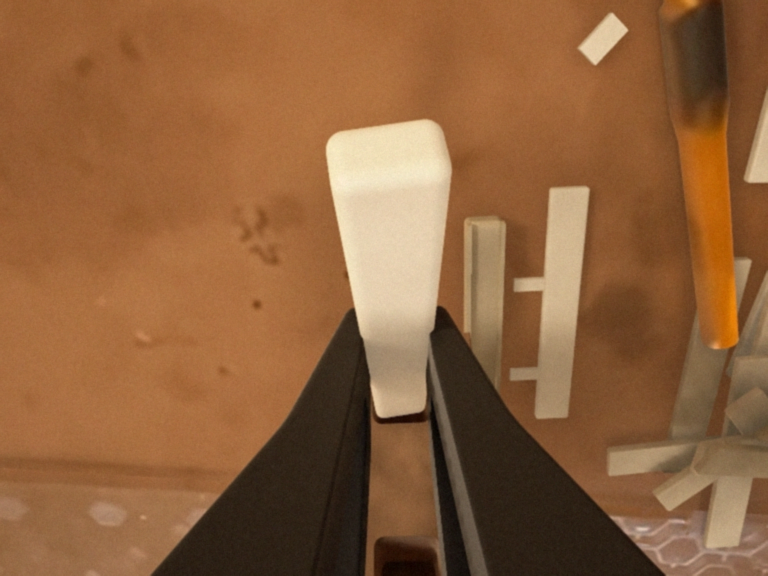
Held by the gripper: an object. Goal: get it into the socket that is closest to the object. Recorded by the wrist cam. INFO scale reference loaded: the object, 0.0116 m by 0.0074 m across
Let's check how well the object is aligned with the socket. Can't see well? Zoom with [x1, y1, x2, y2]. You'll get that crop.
[280, 290, 480, 490]
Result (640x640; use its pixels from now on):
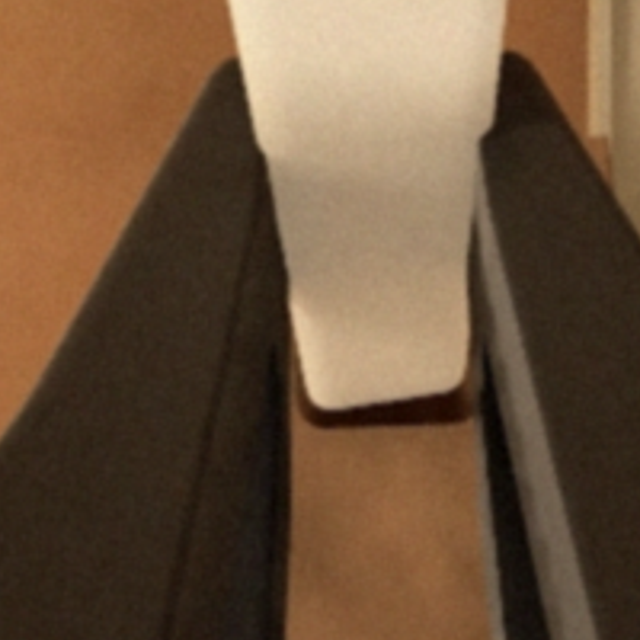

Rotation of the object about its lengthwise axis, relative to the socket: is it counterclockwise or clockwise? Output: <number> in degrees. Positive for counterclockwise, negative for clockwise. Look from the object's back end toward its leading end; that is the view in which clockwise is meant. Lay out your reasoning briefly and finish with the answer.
Across its leading end, its midline runs from (304, 369) to (458, 344)
Matched to the socket, that would run from (303, 359) to (460, 354)
So it's rolled about 7° counterclockwise
Final answer: 7

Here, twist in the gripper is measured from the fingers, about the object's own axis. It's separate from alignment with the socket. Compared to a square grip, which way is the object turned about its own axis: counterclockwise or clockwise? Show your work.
Across its leading end, its midline runs from (304, 369) to (458, 344)
Square in the fingers, that would run from (303, 358) to (460, 354)
So it's rolled about 8° counterclockwise
Final answer: Counterclockwise

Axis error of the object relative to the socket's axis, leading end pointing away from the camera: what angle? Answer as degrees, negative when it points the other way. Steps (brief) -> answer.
If it were straight, the object would be seen about 22° from end-on
It's seen about 15° from end-on
Its back end leans 22 - 15 = 7° closer to the camera, so its leading end points farther from the camera
Final answer: 7

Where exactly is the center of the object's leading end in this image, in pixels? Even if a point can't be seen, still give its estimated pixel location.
(381, 356)

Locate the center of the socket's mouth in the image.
(387, 364)

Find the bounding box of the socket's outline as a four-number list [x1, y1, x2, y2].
[294, 301, 484, 429]

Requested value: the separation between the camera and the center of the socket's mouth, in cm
14.0 cm

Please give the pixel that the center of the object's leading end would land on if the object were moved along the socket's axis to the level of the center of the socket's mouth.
(382, 360)

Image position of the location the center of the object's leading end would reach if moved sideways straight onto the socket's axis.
(387, 360)
